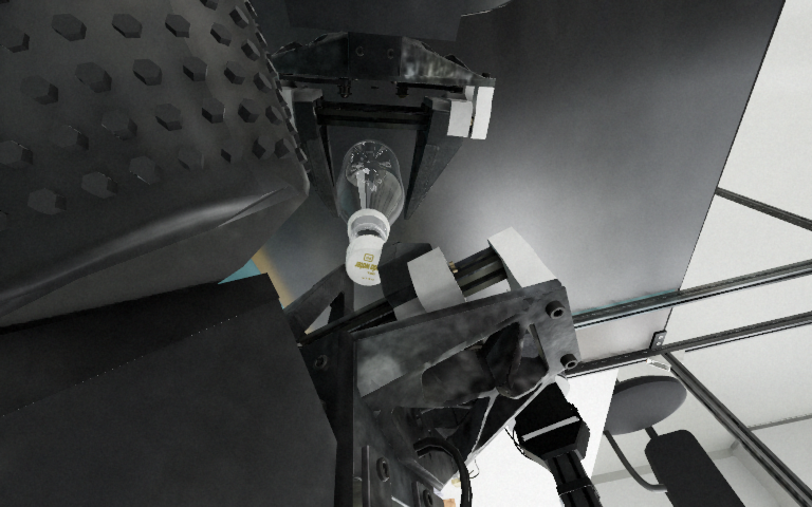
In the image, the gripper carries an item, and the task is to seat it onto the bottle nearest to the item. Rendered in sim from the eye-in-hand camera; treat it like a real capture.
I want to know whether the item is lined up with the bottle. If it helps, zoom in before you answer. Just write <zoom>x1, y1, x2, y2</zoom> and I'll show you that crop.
<zoom>320, 190, 430, 300</zoom>
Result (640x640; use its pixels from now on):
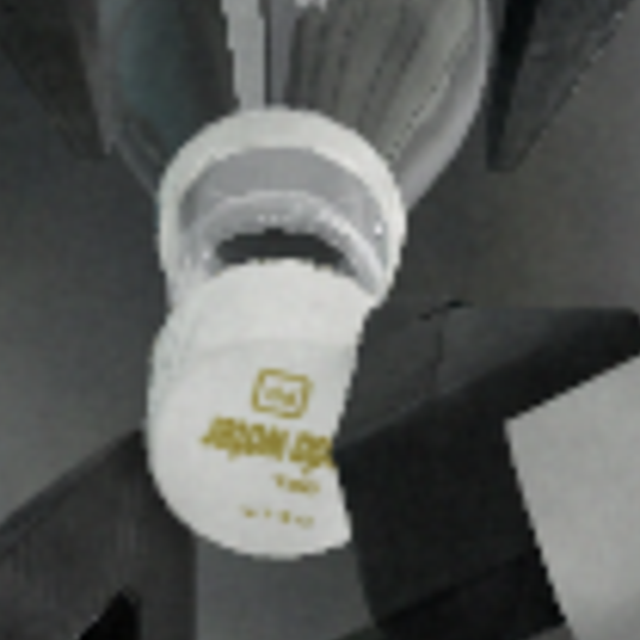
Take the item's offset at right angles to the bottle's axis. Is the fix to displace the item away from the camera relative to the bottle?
No
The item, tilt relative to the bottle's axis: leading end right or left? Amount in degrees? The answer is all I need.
left, 1 degree
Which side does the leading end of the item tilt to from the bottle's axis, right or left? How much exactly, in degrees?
left, 1 degree
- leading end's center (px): (280, 372)
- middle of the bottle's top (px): (276, 308)
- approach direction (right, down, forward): [-0.09, -0.54, 0.84]
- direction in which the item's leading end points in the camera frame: [-0.12, -0.48, 0.87]
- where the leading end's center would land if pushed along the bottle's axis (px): (280, 359)
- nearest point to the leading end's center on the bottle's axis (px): (276, 321)
